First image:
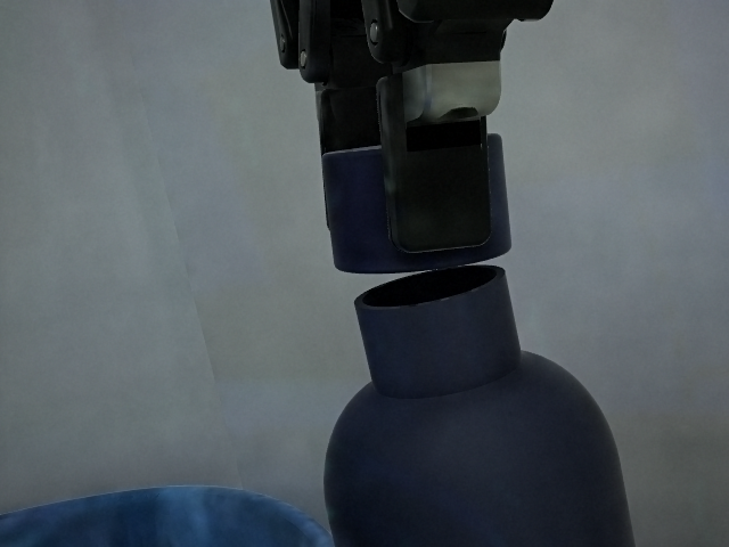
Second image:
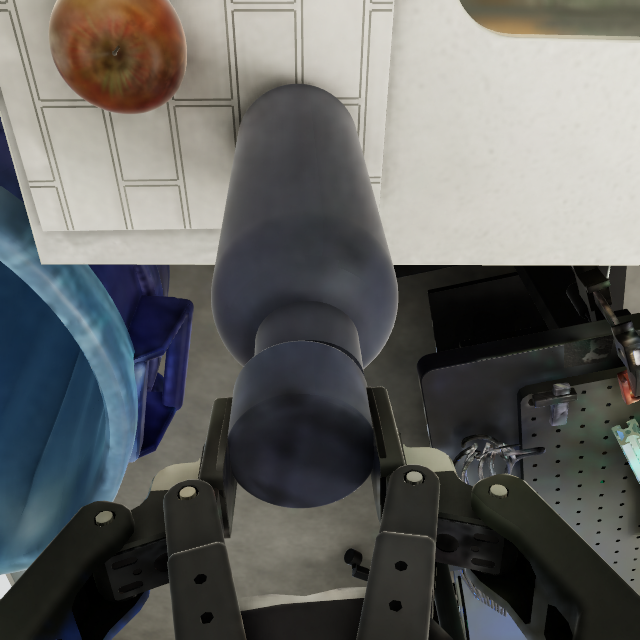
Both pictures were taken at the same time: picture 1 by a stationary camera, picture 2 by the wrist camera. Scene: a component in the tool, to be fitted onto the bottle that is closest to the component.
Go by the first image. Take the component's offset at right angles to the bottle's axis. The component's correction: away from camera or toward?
Toward the camera.
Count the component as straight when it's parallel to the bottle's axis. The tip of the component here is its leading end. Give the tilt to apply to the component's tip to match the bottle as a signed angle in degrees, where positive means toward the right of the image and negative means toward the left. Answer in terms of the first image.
+6°
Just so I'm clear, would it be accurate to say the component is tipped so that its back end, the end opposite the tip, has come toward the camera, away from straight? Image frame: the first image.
No
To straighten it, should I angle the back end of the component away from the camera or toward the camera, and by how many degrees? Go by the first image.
Toward the camera, 2 degrees
